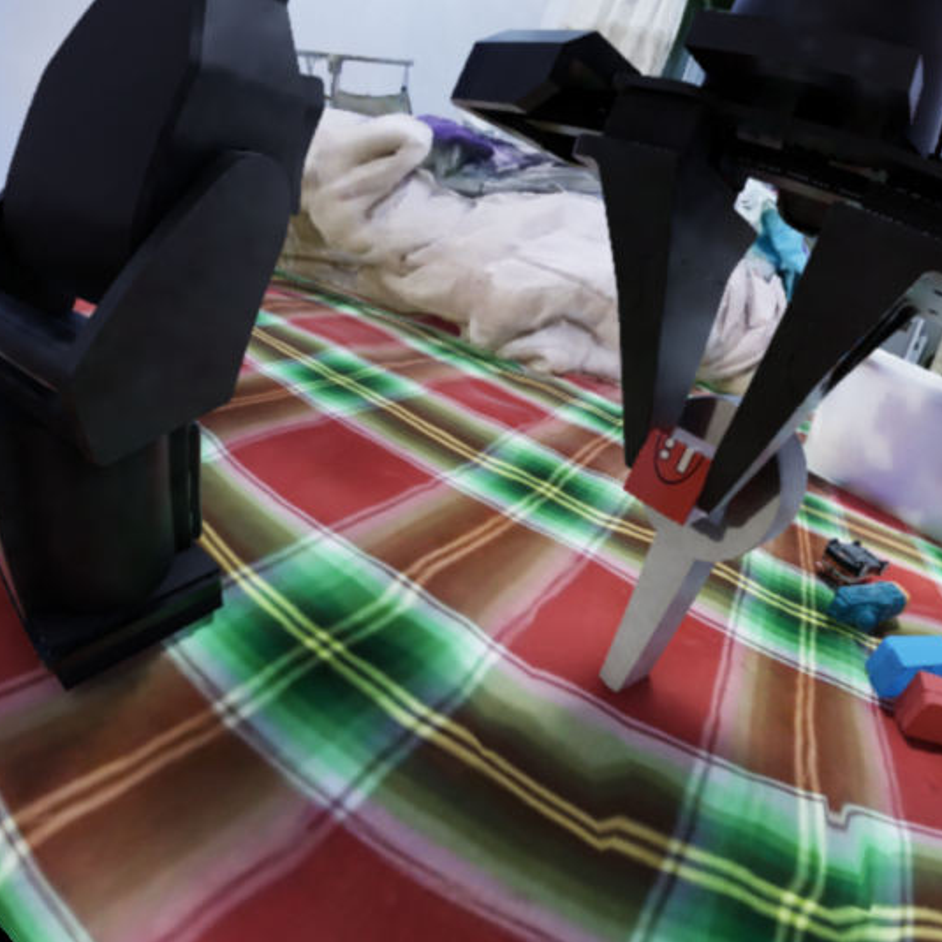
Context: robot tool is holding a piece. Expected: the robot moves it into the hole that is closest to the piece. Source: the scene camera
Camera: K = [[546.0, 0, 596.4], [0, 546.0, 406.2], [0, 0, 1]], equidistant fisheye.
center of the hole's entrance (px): [703, 480]
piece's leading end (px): [692, 471]
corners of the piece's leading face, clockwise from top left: [678, 426], [736, 458], [706, 516], [650, 483]
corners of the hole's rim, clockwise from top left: [689, 435], [744, 468], [717, 526], [666, 491]
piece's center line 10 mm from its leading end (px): [678, 474]
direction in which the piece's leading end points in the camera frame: [0.50, 0.04, 0.87]
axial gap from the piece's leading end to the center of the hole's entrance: 4.8 mm
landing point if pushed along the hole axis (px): [701, 469]
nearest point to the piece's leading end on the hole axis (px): [694, 482]
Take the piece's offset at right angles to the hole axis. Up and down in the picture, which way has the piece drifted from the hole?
Up
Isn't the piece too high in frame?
Yes
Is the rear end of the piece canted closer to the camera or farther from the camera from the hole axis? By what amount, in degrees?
12° closer
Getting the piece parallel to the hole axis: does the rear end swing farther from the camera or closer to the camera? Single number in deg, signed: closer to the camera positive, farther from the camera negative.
-12
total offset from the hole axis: 3.0 mm
